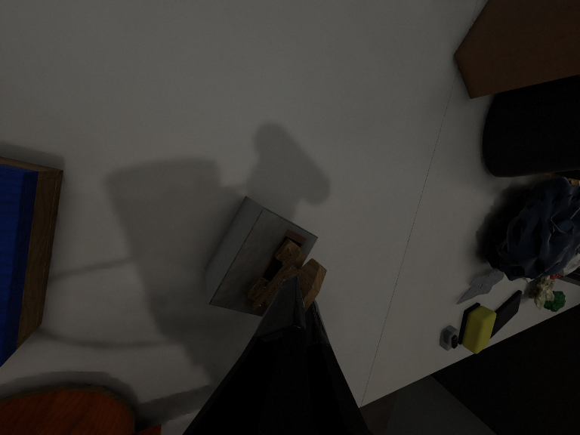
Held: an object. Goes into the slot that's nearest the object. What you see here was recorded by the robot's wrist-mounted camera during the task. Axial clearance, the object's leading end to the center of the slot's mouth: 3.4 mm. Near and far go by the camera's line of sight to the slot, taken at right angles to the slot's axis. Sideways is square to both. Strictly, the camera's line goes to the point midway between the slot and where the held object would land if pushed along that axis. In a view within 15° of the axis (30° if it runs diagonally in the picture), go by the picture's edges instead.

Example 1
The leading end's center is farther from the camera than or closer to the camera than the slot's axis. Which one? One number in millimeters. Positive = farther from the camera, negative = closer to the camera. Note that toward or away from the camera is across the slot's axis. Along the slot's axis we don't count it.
-6.3

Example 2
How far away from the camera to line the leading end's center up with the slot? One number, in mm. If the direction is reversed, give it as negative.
6.3

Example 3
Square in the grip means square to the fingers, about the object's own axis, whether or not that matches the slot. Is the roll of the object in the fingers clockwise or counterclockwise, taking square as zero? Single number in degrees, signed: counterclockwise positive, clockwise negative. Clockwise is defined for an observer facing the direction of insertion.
1

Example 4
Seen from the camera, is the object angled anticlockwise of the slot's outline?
No

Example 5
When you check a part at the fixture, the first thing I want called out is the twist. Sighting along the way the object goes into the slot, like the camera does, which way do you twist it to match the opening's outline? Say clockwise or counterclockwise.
counterclockwise

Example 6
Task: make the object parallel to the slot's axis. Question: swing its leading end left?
yes

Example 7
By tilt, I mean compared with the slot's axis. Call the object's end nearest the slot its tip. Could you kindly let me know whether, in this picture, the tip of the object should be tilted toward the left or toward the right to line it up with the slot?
The tip should be tilted toward the left.

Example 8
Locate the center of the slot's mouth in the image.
(276, 271)

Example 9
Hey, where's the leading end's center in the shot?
(271, 268)

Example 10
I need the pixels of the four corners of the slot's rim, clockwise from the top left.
(285, 235), (301, 244), (267, 304), (249, 299)

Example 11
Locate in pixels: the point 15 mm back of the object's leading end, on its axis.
(279, 280)

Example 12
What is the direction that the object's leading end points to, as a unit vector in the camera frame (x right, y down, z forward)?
[-0.39, -0.26, 0.88]

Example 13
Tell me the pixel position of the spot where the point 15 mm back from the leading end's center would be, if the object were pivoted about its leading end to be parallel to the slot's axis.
(280, 280)

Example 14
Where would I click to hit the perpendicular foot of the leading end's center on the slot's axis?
(278, 273)

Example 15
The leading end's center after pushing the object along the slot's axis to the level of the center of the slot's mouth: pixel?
(270, 266)
